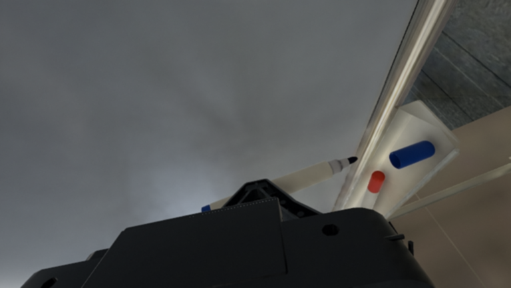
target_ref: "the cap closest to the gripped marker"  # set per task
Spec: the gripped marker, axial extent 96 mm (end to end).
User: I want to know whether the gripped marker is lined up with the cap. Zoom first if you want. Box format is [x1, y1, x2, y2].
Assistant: [290, 90, 410, 210]
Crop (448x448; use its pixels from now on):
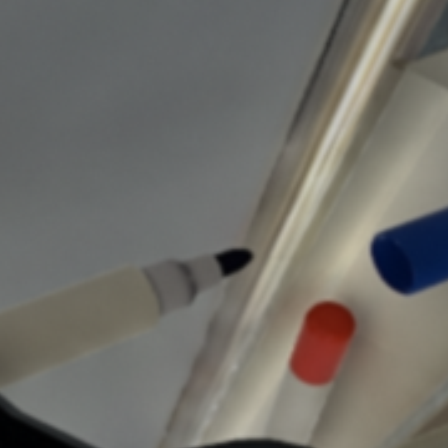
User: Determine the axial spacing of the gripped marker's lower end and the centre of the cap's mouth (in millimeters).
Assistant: 18.8 mm
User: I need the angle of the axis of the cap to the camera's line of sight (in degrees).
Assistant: 61°
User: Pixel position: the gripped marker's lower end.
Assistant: (251, 253)
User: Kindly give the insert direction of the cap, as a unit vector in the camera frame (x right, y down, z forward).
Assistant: [0.93, -0.36, 0.07]
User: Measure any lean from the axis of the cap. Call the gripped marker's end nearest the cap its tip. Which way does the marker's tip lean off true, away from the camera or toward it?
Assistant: Away
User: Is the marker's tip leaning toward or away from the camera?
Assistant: It's leaning away from the camera.
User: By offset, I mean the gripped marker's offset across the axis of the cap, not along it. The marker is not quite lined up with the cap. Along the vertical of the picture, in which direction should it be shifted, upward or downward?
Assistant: Downward
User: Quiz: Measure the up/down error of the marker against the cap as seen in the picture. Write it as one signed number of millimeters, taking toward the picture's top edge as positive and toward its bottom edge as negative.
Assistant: +9.8 mm
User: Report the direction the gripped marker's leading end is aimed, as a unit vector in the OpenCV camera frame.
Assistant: [0.93, -0.32, 0.17]
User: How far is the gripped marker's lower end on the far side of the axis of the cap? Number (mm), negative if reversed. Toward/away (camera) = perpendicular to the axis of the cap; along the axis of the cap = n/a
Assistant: 2.3
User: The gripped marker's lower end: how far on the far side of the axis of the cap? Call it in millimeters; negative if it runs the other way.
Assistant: 2.3
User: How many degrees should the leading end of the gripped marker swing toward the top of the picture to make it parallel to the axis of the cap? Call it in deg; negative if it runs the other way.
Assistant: 1
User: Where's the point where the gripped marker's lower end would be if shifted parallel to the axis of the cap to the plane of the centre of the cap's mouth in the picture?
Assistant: (355, 211)
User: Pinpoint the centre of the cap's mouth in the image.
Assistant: (392, 264)
